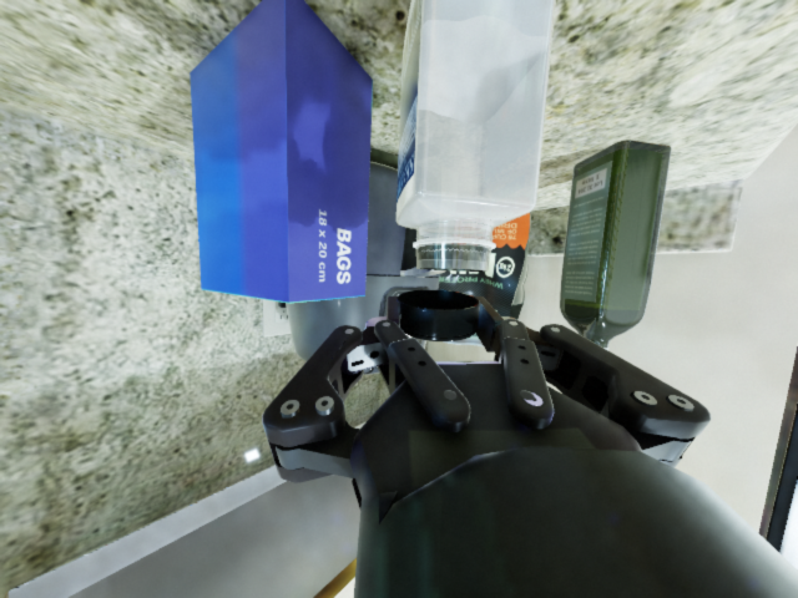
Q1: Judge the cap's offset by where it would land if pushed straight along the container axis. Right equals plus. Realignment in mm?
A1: 8.3 mm
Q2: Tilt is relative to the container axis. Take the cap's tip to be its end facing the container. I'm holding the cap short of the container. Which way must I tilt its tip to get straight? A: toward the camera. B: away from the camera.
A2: B
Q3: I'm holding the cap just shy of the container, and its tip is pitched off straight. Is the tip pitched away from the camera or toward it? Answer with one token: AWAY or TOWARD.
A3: TOWARD
